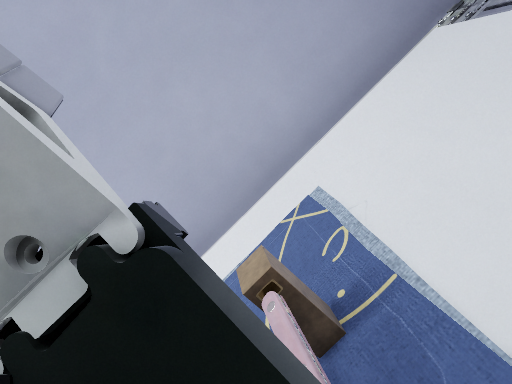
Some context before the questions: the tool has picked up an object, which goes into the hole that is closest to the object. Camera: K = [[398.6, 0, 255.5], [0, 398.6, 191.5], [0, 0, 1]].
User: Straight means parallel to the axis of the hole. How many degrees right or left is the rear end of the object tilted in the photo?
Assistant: 4° right.

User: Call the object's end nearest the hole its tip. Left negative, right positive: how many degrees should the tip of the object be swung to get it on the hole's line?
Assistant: 4°

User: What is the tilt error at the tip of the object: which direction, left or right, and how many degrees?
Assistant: Left, 4°

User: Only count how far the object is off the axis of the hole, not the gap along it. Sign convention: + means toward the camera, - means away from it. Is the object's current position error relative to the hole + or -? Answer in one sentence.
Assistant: The error is +.

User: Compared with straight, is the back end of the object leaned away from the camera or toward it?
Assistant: Away from the camera

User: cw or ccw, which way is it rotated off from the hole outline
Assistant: ccw

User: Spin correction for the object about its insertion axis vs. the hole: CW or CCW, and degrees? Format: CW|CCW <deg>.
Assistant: CW 8

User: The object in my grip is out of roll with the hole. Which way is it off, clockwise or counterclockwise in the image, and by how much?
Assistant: Counterclockwise, by 8°.
